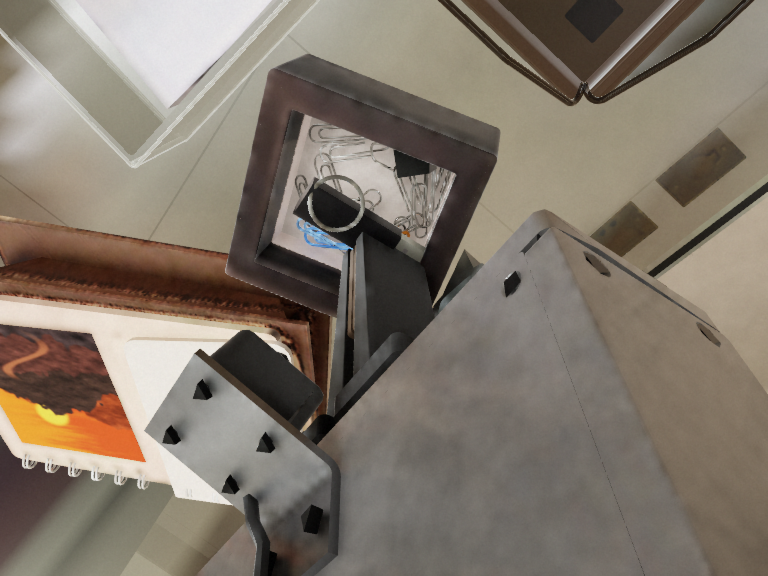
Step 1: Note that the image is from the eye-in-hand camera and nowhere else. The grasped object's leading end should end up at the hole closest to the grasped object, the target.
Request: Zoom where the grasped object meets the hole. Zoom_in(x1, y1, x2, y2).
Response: zoom_in(270, 130, 520, 380)
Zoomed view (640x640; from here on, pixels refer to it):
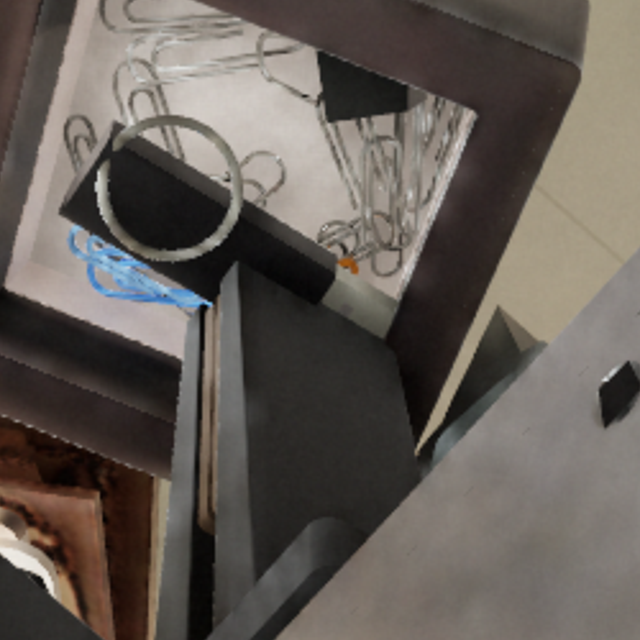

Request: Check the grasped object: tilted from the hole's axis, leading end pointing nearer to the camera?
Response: No

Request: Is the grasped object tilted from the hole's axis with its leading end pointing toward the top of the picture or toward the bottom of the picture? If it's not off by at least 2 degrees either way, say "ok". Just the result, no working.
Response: Up

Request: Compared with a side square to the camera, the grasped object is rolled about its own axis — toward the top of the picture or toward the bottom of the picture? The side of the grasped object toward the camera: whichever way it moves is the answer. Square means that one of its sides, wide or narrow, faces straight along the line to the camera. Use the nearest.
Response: Down

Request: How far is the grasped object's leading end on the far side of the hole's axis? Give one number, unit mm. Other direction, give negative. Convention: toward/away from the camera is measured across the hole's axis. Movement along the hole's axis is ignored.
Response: 4.4

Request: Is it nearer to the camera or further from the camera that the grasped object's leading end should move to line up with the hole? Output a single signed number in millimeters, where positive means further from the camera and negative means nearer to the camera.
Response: -4.4
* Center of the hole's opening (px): (473, 421)
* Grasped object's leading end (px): (375, 338)
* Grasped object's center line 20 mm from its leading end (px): (257, 268)
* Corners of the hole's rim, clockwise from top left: (437, 436), (518, 364), (512, 404), (427, 478)
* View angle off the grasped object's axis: 71.3 degrees
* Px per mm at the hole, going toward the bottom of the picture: 7.2
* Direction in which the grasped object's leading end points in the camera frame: [0.83, 0.47, 0.30]
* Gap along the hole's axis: 17.4 mm
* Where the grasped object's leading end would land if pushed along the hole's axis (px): (465, 417)
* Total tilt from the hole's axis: 12.8 degrees
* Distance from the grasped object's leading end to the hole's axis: 4.4 mm
